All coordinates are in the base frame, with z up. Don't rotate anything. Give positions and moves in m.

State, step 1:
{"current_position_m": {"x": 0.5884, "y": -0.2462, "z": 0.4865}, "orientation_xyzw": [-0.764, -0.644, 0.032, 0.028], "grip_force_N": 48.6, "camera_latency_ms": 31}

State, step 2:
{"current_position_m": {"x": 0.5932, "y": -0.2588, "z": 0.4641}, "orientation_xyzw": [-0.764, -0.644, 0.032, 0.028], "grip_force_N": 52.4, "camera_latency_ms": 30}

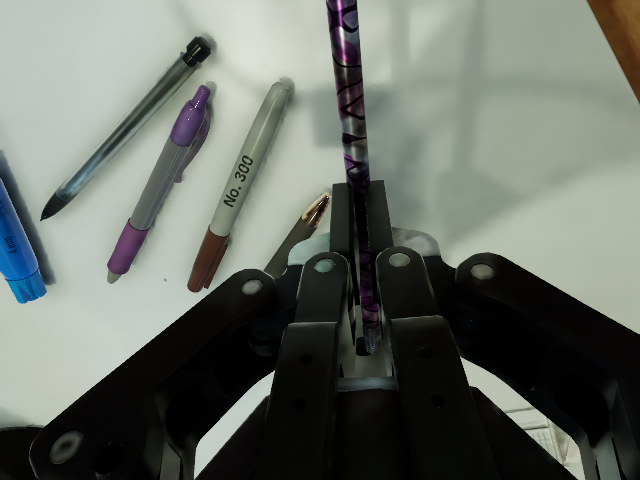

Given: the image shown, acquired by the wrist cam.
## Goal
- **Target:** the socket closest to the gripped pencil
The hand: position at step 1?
{"x": 0.5884, "y": -0.2462, "z": 0.4865}

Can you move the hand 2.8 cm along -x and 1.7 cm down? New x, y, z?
{"x": 0.5652, "y": -0.2588, "z": 0.4471}
